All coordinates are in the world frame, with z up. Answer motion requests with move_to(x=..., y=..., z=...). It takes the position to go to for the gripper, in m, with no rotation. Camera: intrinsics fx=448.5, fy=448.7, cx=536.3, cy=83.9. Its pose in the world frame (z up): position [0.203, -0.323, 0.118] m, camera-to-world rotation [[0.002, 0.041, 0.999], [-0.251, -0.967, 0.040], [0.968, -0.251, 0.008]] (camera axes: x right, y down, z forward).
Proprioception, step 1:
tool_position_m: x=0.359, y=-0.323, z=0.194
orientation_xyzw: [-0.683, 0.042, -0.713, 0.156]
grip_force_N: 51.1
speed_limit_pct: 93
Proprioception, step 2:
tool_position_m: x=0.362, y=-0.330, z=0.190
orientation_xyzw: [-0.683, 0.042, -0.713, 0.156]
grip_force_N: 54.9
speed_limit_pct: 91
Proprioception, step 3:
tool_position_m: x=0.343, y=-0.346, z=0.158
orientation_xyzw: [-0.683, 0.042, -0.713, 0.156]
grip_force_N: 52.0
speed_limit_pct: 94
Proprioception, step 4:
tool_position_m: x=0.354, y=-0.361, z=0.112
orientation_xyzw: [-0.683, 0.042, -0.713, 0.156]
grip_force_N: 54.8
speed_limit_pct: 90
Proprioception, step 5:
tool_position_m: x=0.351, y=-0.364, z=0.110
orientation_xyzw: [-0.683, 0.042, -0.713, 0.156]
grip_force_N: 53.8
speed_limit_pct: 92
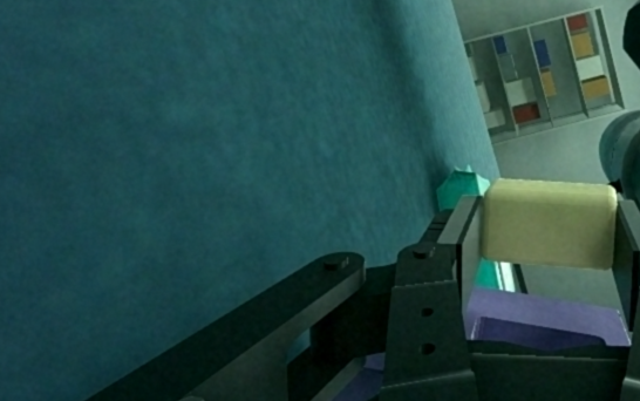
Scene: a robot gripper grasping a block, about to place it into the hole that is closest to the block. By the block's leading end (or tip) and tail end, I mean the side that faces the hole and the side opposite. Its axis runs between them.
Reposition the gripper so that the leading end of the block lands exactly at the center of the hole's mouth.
move_to(x=0.351, y=-0.389, z=0.101)
